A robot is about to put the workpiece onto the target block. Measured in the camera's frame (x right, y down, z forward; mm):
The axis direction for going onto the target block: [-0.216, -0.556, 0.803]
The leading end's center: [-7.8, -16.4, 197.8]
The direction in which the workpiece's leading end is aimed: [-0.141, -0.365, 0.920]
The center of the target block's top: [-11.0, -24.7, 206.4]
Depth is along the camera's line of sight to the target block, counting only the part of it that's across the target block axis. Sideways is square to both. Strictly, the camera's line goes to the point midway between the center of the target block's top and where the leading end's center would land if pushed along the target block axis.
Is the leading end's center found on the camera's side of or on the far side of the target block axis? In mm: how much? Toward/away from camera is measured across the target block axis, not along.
2.0 mm to the far side

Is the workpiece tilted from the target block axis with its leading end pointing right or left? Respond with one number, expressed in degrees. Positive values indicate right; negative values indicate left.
+0.2

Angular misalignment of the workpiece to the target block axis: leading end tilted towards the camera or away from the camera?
away
